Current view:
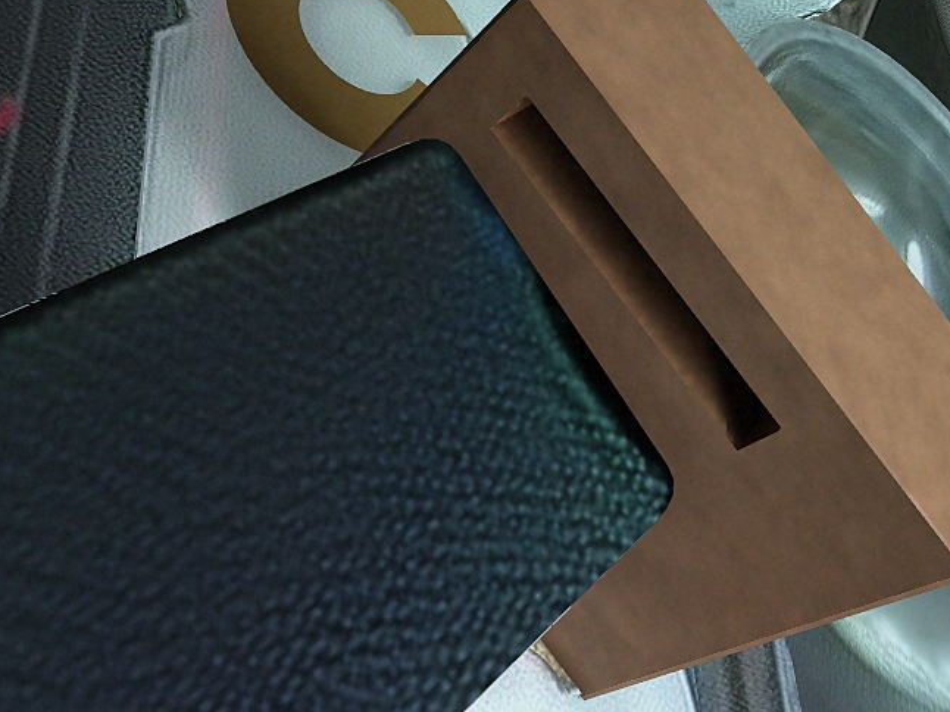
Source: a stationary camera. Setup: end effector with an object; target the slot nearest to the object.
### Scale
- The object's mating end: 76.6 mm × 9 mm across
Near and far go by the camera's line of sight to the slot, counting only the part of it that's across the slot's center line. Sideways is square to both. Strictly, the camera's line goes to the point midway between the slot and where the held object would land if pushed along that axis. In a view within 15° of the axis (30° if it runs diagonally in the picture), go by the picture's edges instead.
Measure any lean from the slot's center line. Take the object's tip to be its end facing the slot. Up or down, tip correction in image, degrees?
Up 6°

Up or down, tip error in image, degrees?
Down 6°

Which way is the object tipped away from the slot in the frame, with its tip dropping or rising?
dropping

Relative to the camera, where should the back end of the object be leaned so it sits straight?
Toward the camera

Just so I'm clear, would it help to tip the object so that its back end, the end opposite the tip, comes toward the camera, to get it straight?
Yes

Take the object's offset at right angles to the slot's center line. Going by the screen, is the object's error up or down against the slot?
The error is up on the screen.
